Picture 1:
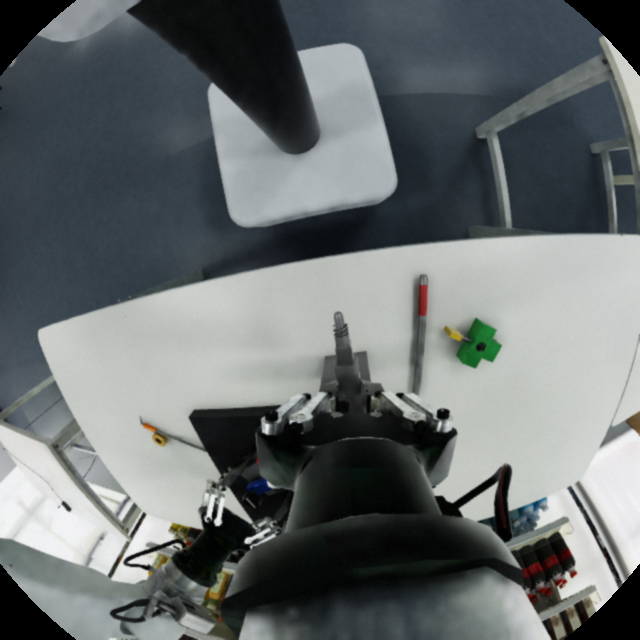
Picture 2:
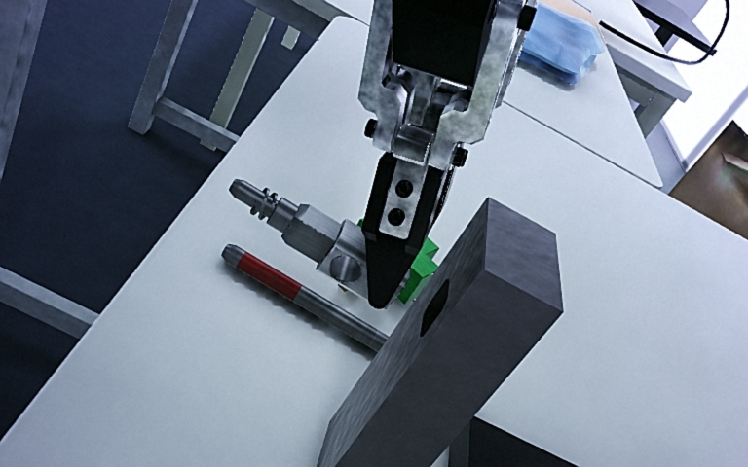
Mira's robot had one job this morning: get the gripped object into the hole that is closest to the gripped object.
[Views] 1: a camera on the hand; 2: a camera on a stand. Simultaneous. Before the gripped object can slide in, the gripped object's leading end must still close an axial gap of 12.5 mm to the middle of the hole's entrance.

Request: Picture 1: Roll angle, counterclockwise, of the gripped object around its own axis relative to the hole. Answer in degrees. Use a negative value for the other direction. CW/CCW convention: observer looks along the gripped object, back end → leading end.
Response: -1
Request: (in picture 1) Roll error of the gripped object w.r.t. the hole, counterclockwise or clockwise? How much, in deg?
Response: 1° clockwise
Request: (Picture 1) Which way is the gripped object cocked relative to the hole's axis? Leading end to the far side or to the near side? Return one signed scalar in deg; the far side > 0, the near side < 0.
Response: 4
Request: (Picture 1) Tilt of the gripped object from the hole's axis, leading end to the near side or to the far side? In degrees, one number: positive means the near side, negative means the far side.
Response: -4
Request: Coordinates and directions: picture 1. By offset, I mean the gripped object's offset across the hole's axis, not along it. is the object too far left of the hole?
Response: no
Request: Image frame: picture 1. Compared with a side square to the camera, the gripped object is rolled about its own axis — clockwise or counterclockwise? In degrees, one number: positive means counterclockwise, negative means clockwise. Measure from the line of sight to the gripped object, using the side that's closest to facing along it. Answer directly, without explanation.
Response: -5
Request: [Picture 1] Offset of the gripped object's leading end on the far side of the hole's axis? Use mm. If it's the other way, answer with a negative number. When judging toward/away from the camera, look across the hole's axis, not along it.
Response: 5.7
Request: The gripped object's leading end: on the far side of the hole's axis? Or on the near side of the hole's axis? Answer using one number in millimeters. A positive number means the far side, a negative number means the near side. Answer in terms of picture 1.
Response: 5.7
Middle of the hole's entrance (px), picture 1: (337, 407)
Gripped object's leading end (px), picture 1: (350, 389)
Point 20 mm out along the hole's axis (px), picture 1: (334, 388)
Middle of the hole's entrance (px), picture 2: (434, 307)
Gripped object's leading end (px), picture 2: (398, 285)
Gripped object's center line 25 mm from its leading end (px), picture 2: (339, 249)
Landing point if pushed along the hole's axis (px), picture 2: (428, 300)
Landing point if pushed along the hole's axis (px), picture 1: (352, 401)
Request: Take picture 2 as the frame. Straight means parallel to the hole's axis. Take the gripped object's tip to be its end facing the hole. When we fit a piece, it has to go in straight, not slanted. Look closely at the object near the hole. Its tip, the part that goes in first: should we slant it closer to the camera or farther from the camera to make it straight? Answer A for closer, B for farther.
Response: A
